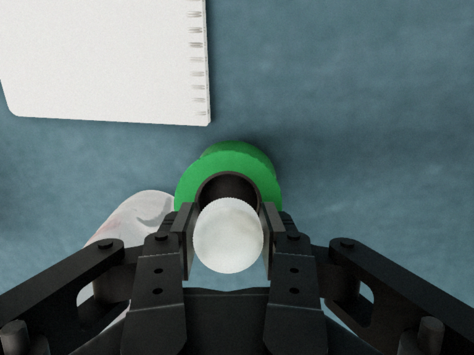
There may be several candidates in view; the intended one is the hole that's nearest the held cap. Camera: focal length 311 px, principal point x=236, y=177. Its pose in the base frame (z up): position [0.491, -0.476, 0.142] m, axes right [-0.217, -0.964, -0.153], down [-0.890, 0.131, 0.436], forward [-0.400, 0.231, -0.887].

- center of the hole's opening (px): x=228, y=204
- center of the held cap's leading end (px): x=228, y=228
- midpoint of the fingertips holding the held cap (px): x=228, y=224
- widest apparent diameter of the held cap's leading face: 65 px
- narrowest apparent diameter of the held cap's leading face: 62 px
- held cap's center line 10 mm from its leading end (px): x=228, y=235
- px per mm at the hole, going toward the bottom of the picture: 1.8
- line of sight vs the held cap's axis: 18 degrees
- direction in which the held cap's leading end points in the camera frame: [-0.02, -0.15, 0.99]
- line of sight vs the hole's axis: 9 degrees
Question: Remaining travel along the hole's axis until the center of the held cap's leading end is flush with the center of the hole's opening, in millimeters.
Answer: Can't tell exactly from nearly end-on: probably 5 to 24 mm. A look from the side would help.
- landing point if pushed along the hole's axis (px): x=228, y=221
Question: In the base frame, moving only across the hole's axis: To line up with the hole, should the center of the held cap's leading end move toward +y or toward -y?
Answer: -y
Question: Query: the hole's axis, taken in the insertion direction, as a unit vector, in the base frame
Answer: [-0.33, 0.24, -0.91]
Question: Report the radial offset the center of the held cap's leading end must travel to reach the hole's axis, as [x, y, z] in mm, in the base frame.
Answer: [8.6, -1.2, -3.5]
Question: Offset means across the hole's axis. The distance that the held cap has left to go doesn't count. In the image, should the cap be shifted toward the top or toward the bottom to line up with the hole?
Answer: Toward the top
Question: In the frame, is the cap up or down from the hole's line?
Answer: It's down from the line in the frame.
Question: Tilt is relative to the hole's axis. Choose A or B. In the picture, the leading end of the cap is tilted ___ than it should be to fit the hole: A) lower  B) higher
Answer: B
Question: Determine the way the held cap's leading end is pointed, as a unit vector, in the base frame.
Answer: [-0.26, 0.23, -0.94]
